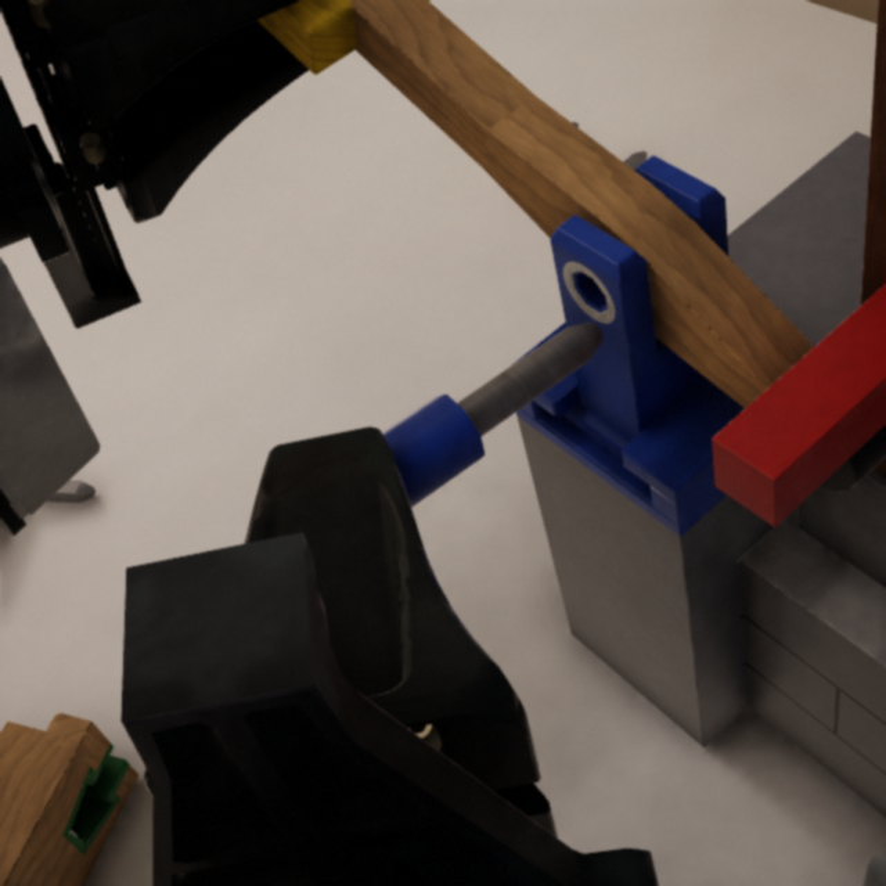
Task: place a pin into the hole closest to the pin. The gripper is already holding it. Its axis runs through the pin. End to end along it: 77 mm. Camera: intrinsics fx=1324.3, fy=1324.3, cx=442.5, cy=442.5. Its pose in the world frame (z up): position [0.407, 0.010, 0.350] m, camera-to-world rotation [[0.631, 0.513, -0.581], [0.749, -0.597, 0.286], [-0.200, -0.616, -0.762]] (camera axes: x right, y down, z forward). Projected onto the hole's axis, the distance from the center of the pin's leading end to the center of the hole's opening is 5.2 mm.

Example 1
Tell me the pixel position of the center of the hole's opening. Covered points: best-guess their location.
[589, 292]
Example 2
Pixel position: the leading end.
[596, 331]
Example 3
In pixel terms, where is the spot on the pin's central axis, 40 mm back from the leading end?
[437, 441]
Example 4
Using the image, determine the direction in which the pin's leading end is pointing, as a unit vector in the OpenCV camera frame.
[0.79, -0.55, 0.27]
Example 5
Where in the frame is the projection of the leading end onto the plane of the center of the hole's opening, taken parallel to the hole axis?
[615, 316]
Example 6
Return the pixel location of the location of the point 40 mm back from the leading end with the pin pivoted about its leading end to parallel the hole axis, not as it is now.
[447, 453]
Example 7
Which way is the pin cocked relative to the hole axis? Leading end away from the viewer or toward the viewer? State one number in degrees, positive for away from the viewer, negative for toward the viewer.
0
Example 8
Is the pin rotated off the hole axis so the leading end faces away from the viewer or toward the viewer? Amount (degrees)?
0°
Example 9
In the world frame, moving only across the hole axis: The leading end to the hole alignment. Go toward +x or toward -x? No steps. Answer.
-x
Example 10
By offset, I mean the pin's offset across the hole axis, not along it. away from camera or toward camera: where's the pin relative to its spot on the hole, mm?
toward camera, 2.7 mm
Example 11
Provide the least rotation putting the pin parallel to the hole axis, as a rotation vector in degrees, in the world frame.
[2, 0, 3]
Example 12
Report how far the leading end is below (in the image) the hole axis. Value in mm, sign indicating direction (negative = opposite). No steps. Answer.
+7.0
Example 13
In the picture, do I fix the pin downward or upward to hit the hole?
Fix it upward in the picture.
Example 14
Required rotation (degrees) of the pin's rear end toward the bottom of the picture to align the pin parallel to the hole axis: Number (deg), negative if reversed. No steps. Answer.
+4
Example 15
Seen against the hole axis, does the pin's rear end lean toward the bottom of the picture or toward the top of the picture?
up
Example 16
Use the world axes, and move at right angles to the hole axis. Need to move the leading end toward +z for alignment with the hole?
yes
